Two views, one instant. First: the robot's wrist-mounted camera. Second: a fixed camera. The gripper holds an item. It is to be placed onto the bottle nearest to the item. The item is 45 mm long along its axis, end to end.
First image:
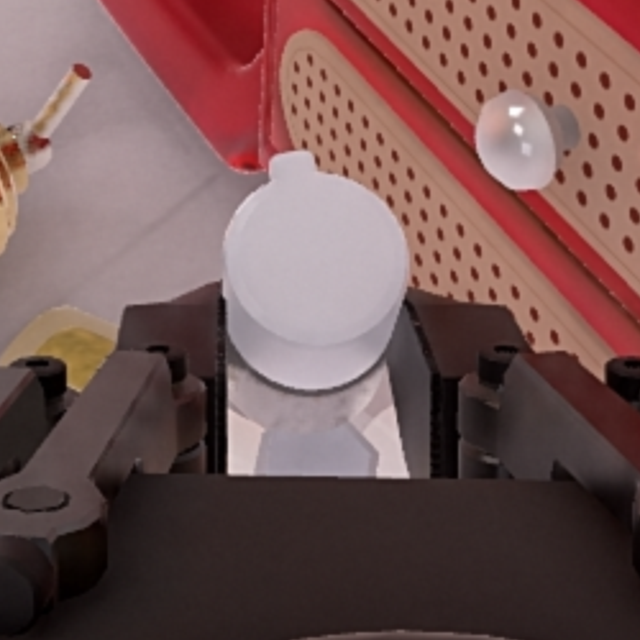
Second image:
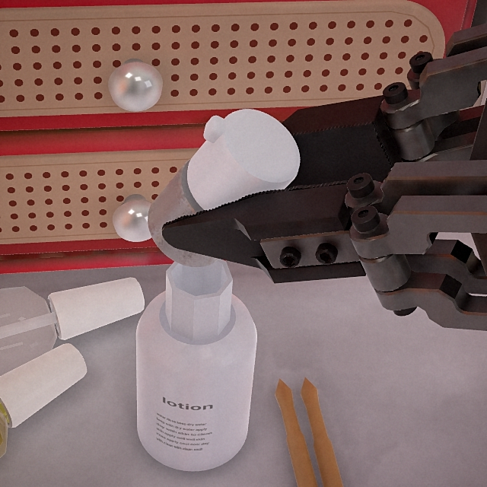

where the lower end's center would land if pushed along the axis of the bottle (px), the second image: (183, 279)
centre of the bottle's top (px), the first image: (317, 461)
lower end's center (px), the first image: (301, 352)
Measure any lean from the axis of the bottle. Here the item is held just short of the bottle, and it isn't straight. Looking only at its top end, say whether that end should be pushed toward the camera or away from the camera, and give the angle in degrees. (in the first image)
Away from the camera, 27.8°
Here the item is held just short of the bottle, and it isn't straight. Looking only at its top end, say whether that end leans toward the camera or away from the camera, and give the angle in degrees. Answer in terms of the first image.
Toward the camera, 27.8°
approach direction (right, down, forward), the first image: [-0.01, 0.84, 0.54]
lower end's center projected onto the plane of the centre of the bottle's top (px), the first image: (295, 442)
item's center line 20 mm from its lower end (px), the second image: (218, 194)
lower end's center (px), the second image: (185, 230)
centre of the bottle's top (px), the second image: (199, 275)
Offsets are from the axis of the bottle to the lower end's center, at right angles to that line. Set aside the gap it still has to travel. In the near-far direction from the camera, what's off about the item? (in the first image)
It's too far from the camera.
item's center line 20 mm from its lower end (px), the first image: (307, 313)
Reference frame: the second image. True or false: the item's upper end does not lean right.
false
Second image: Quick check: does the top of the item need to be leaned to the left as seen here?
Yes.
